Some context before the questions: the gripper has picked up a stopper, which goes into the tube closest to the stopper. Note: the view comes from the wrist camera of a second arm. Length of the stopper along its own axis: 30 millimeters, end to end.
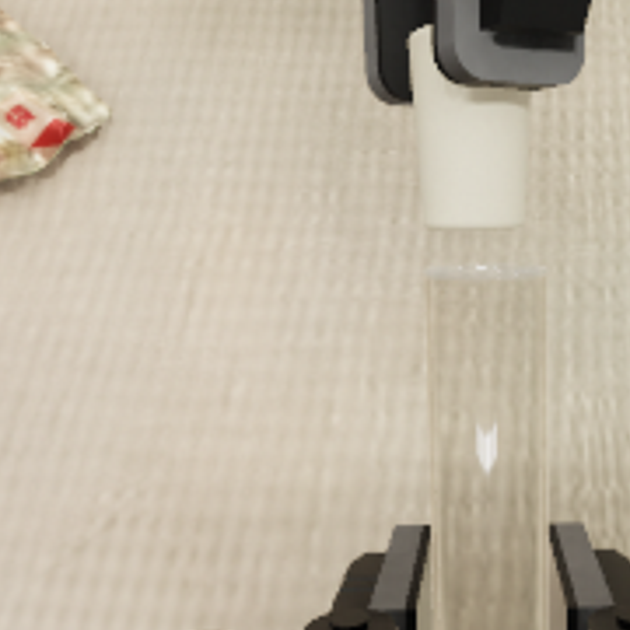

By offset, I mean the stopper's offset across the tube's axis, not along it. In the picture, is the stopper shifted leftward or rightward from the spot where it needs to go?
It's shifted leftward.

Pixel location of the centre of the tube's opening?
[485, 267]

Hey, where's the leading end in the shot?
[474, 229]

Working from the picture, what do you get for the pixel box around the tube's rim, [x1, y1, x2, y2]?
[430, 264, 539, 271]

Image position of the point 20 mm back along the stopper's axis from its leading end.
[471, 100]

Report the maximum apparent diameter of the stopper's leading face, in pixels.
102 px

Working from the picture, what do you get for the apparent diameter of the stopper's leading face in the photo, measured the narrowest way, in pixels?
1 px

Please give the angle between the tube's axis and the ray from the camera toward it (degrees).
86°

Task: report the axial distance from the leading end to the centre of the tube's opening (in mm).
6.2 mm

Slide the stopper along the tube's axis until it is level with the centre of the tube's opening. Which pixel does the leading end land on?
[474, 268]

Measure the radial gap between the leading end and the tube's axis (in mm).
2.0 mm
